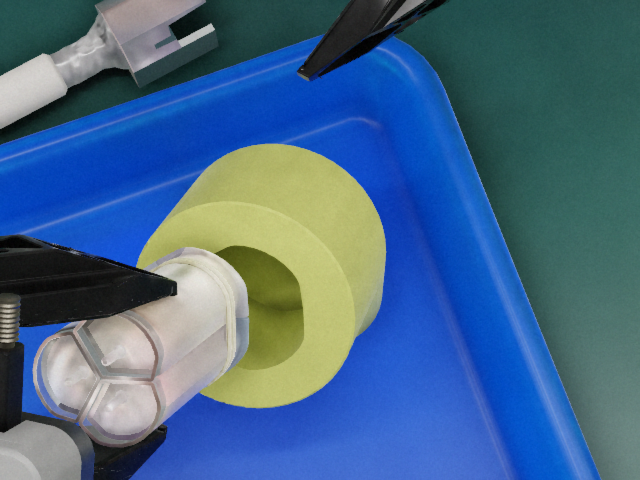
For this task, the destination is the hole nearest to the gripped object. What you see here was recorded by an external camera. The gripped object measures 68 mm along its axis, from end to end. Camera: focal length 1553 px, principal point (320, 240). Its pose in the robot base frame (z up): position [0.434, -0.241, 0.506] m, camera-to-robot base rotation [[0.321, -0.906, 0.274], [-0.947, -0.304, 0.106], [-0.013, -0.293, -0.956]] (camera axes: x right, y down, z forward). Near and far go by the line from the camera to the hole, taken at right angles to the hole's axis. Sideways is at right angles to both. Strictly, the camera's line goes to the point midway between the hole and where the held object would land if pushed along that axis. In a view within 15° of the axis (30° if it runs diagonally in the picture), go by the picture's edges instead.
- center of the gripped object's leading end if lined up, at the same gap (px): (233, 322)
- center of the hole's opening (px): (241, 308)
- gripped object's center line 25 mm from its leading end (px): (157, 337)
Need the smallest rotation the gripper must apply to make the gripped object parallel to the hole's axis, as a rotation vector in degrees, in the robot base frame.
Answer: [3, -12, 3]
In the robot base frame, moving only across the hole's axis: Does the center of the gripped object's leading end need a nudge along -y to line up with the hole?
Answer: yes
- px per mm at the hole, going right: 3.5
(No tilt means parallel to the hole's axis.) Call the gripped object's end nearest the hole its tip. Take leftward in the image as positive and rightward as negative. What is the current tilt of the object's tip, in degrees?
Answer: -8°
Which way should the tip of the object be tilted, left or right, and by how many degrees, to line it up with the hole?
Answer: Left, 8 degrees
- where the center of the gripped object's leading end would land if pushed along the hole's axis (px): (198, 300)
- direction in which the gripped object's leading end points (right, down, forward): [0.26, -0.20, 0.95]
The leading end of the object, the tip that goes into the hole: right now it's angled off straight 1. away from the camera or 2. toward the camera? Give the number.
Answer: 1
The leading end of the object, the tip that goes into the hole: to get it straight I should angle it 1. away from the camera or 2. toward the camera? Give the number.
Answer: 2
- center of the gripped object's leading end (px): (189, 313)
